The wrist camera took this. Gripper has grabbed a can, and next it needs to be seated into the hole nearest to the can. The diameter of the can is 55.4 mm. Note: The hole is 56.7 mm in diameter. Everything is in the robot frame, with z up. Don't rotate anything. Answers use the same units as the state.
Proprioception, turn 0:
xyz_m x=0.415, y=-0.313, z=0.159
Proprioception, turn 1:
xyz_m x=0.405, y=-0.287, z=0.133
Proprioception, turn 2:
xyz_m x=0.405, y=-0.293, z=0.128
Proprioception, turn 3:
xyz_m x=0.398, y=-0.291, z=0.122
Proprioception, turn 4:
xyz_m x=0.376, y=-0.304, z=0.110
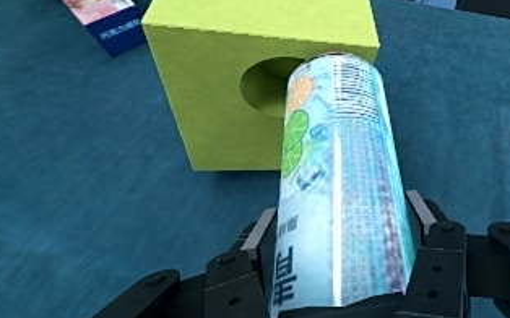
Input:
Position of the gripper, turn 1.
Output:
x=0.405, y=-0.287, z=0.133

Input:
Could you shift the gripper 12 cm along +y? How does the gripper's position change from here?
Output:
x=0.000, y=0.120, z=0.000
